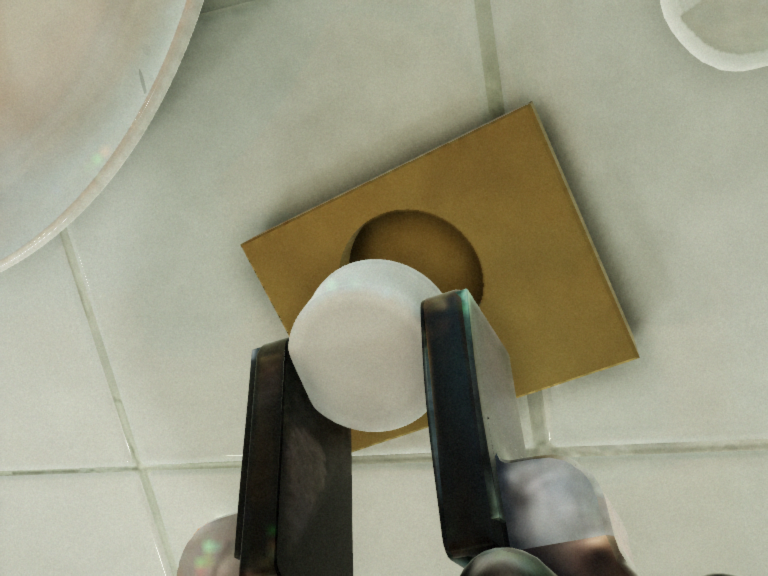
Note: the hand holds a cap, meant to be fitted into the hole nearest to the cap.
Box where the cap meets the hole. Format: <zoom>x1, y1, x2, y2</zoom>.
<zoom>270, 180, 630, 540</zoom>
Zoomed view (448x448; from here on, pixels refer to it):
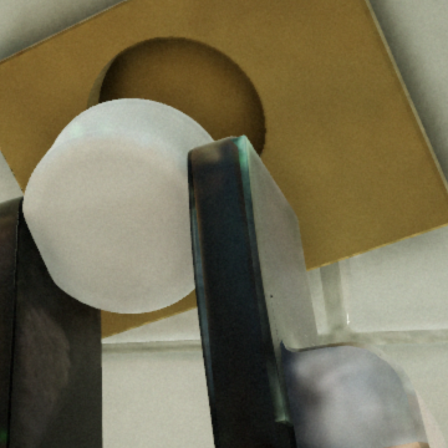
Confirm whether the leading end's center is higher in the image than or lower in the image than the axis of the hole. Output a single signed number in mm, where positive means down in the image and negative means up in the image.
0
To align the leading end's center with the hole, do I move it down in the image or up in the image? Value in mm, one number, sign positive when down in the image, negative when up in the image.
0
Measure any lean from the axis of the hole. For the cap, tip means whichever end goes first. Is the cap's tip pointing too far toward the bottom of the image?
No
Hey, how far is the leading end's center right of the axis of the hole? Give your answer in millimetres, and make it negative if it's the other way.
1
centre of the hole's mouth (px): (173, 127)
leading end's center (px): (137, 187)
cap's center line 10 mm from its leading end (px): (121, 219)
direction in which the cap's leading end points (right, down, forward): [0.20, -0.34, 0.92]
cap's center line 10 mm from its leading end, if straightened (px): (118, 216)
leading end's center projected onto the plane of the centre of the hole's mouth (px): (176, 129)
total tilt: 3°
